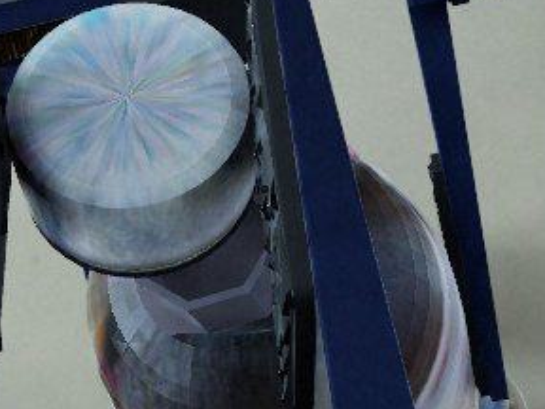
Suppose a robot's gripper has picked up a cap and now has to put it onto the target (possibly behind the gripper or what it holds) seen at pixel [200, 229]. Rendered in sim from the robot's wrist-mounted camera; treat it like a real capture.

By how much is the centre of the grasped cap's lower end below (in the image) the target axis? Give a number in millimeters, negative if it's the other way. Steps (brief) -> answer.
Leading end at x=140, y=171, target at x=200, y=229
Gap along the axis ≈ 33.8 mm
Pushed straight on, it lands at x=200, y=245
Its miss has a component of 15.9 px down in the image
Scale that way ≈ 5.98 px/mm
Offset = 15.9 / 5.98 = 2.7 mm
Final answer: 2.7
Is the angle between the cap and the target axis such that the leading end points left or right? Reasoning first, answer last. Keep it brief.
Leading end at x=140, y=171
10 mm back along its center line: x=132, y=132
If it were straight, that would be at x=118, y=144
The difference has a component of 13.7 px right
At about 7.44 px/mm, that's 13.7 / 7.44 = 1.8 mm
Its tail end leans asin(1.8 / 10) = 10° that way, so its leading end points left
Final answer: left
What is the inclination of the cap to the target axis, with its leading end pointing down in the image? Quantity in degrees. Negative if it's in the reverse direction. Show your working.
Leading end at x=140, y=171
10 mm back along its center line: x=132, y=132
If it were straight, that would be at x=118, y=144
The difference has a component of 11.1 px up in the image
At about 7.14 px/mm, that's 11.1 / 7.14 = 1.6 mm
Its tail end leans asin(1.6 / 10) = 9° that way, so its leading end points down in the image
Final answer: 9
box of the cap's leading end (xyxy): [24, 74, 257, 277]
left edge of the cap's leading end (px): x=24, y=172
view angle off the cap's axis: 31 deg
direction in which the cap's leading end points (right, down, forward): [0.10, 0.52, 0.85]
